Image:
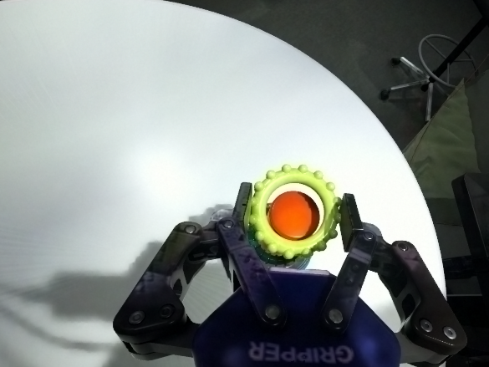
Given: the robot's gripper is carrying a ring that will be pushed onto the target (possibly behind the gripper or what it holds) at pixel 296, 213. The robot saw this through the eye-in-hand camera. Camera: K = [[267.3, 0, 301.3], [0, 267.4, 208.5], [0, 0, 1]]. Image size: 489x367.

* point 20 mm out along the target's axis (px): [302, 205]
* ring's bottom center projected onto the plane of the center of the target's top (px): [292, 215]
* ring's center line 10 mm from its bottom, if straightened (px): [297, 208]

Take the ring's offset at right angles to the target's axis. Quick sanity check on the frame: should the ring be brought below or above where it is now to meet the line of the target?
Above
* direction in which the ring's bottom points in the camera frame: [-0.13, 0.15, 0.98]
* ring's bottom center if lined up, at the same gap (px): [298, 210]

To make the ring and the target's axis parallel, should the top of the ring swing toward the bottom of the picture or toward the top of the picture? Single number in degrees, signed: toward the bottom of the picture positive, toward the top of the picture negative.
-9

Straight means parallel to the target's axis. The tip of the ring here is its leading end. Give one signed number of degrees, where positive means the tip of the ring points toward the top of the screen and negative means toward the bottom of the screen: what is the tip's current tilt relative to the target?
9

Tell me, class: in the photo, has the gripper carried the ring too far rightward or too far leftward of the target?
It has carried it too far leftward.

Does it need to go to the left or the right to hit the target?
right
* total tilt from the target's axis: 11°
